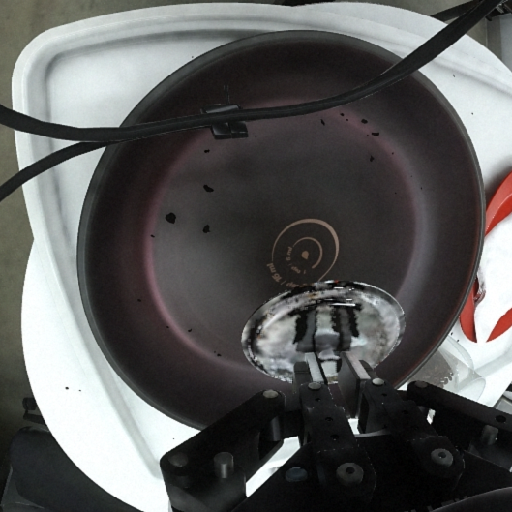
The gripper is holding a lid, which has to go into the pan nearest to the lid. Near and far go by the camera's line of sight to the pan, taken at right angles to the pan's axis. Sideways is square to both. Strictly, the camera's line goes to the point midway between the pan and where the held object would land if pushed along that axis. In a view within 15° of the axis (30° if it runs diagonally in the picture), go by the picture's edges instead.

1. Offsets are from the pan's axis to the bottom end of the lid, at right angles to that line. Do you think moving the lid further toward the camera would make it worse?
No

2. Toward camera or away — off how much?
5.8 mm away from the camera.

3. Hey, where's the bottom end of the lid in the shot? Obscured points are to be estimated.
[324, 341]

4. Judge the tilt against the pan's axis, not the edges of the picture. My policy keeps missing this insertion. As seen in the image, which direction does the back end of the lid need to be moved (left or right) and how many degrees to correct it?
Right, 22 degrees

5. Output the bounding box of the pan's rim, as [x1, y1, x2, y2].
[86, 39, 482, 436]

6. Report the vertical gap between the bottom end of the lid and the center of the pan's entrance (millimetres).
27.9 mm

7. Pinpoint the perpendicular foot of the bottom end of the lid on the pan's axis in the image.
[354, 307]

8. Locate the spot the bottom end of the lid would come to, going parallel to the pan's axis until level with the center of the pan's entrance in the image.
[307, 317]

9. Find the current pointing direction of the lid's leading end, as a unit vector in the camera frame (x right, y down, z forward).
[0.01, -0.66, 0.75]

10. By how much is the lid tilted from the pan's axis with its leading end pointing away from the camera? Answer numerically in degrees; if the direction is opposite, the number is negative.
-4

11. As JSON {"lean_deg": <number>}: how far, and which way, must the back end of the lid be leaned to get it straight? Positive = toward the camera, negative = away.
{"lean_deg": 4}

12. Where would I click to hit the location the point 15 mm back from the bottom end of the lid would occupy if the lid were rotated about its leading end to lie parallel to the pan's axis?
[335, 357]

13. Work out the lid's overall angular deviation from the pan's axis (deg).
22°
